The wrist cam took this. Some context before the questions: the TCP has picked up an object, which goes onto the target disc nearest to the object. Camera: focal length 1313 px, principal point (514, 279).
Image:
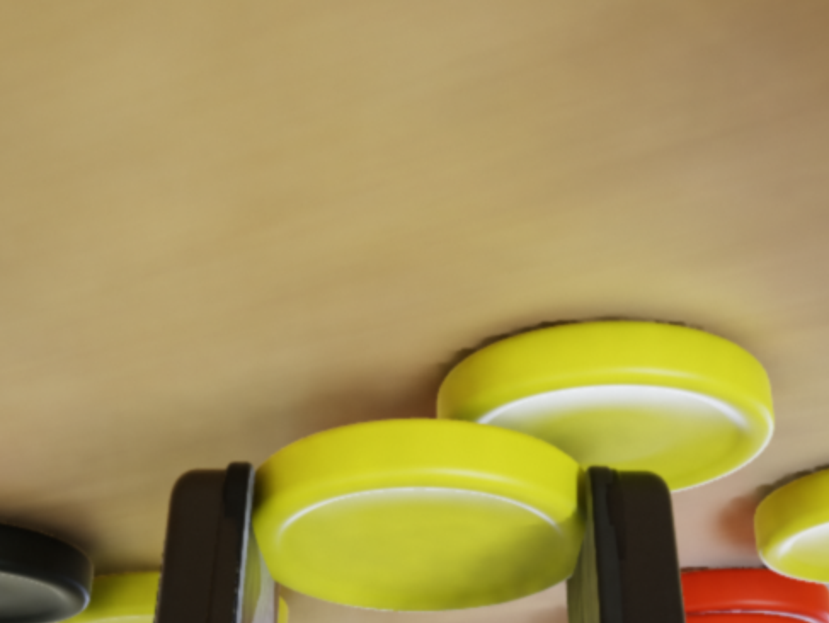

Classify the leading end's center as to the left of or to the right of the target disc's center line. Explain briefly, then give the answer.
Leading end at (421, 495), target disc at (605, 447)
Gap along the axis ≈ 4.7 mm
Pushed straight on, it lands at (422, 447)
Its miss has a component of 182.7 px to the left
Scale that way ≈ 10.62 px/mm
Offset = 182.7 / 10.62 = 17.2 mm
=> left
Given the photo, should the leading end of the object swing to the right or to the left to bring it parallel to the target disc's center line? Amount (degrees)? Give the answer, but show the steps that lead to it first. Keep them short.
Leading end at (421, 495)
10 mm back along its center line: (420, 599)
If it were straight, that would be at (420, 603)
The difference has a component of 0.5 px to the right
At about 11.35 px/mm, that's 0.5 / 11.35 = 0.0 mm
Its rear end leans asin(0.0 / 10) = 0° that way
=> 0°
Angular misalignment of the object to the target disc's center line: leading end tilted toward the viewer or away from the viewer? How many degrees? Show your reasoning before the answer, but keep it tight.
Leading end at (421, 495)
10 mm back along its center line: (420, 599)
If it were straight, that would be at (420, 603)
The difference has a component of 2.7 px toward the viewer
At about 3.18 px/mm, that's 2.7 / 3.18 = 0.8 mm
Its rear end leans asin(0.8 / 10) = 5° that way, so its leading end points away from the viewer
=> away, 5°
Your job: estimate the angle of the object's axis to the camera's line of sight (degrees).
65°
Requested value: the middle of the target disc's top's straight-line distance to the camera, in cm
12.5 cm
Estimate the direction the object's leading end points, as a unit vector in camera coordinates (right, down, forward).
[-0.02, -0.83, 0.56]
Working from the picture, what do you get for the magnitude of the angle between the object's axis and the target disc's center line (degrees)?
5°
